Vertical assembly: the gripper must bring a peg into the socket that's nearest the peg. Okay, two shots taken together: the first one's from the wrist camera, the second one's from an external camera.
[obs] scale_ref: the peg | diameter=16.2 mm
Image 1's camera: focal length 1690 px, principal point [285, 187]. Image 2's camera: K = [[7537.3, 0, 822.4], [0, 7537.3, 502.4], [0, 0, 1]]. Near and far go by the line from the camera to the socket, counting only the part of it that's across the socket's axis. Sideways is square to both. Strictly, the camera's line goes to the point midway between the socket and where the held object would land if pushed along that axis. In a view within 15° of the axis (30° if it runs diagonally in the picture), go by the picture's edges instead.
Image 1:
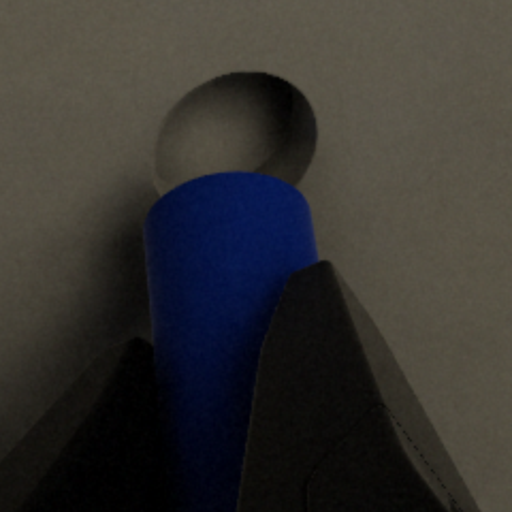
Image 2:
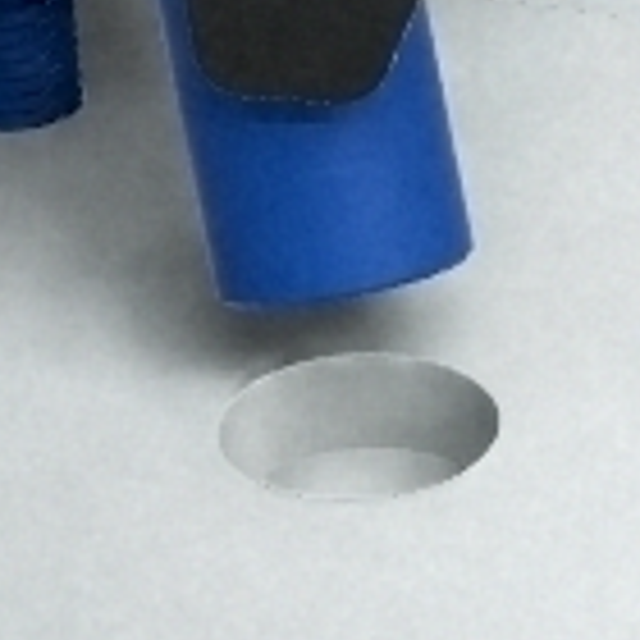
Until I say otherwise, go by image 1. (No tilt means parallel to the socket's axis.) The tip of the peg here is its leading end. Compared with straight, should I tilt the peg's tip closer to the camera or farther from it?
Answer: Farther from the camera.
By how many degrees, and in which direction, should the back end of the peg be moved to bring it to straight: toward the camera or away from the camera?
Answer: 12°, toward the camera
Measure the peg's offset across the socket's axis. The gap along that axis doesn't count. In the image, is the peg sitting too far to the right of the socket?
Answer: No
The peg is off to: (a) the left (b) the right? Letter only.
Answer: a
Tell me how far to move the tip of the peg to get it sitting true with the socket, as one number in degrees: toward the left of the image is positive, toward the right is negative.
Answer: 18°
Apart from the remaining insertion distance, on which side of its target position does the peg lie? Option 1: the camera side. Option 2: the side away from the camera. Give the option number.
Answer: 2
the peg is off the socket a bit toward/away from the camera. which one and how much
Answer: away, 1 mm
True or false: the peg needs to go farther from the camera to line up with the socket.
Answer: False
